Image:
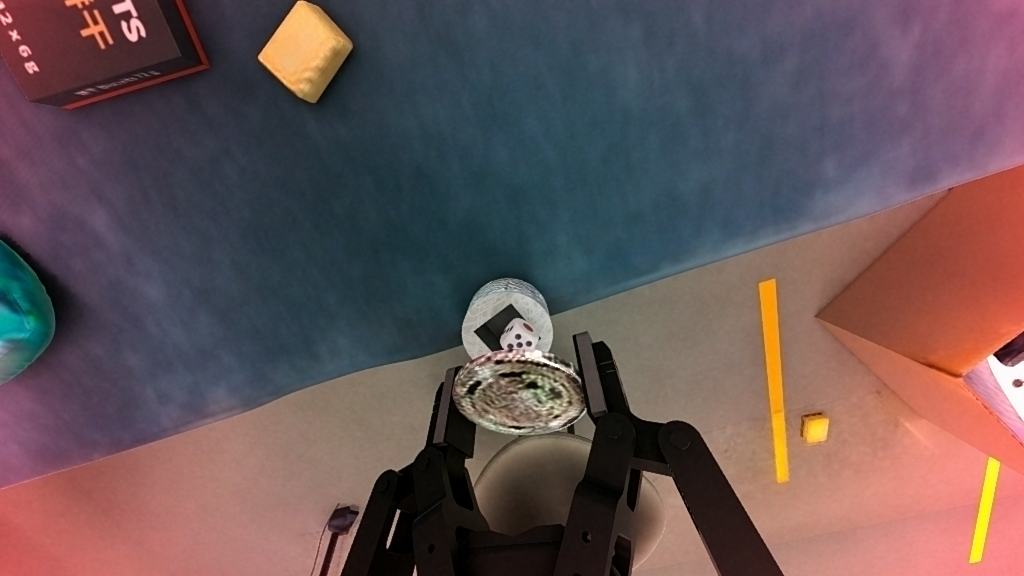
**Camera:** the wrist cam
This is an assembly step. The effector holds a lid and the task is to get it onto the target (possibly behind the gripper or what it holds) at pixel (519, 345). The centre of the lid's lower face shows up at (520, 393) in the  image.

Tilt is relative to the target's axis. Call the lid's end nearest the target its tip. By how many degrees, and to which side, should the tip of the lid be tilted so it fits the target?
2.3° to the left
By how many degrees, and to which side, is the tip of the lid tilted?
2.3° to the right
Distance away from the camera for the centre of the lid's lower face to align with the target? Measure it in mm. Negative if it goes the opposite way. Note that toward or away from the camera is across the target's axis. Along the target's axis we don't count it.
0
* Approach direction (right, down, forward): [0.01, -0.32, 0.95]
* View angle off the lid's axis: 56.7 deg
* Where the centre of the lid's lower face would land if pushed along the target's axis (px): (519, 345)
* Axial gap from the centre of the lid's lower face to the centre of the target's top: 44 mm
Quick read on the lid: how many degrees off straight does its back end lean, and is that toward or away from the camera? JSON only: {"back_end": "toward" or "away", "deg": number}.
{"back_end": "away", "deg": 19.5}
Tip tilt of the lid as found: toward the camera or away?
As found, the tip is tilted 19.5° toward the camera.
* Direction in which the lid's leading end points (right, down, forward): [0.04, -0.61, 0.79]
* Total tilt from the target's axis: 19.6 deg
